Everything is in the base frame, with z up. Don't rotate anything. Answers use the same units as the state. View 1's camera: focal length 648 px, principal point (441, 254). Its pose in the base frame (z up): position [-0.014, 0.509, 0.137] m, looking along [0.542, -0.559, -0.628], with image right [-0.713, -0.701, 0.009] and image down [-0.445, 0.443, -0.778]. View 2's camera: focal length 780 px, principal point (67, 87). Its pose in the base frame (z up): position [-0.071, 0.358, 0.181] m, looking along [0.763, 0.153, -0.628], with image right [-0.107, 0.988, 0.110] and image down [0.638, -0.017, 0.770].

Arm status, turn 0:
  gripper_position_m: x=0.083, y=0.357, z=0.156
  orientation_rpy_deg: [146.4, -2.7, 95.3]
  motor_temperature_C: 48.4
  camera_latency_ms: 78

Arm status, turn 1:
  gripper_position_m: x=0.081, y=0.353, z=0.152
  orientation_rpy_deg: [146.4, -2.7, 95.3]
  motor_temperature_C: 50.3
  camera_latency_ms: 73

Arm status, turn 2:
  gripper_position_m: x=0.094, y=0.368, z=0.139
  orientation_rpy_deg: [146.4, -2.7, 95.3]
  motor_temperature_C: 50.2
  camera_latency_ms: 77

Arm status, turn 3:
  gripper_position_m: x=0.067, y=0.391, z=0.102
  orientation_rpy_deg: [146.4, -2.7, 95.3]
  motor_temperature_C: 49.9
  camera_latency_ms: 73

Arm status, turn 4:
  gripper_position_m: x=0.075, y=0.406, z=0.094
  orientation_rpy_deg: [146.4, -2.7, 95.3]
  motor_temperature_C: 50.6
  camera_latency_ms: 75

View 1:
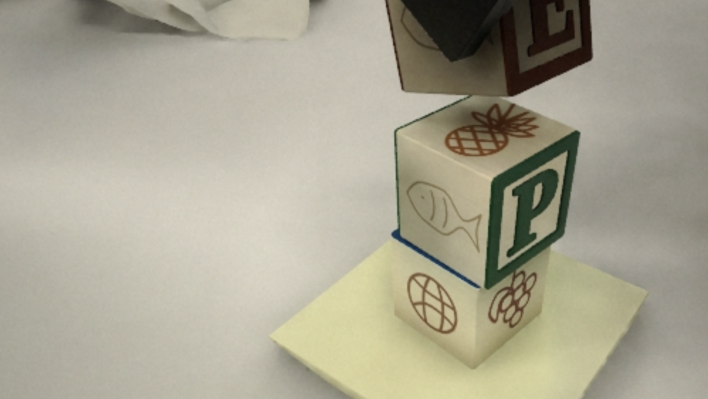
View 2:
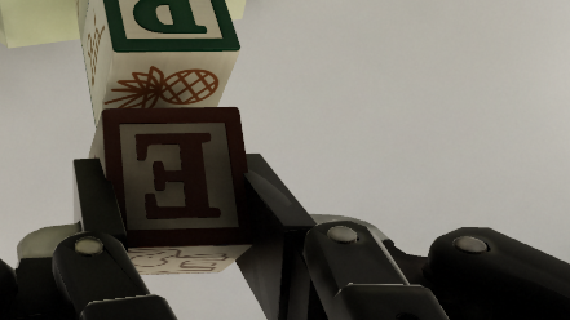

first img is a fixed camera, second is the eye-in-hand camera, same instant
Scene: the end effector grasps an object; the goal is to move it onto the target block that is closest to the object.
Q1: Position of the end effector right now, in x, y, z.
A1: x=0.075, y=0.406, z=0.094

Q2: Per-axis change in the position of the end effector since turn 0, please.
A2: x=-0.008, y=0.049, z=-0.062
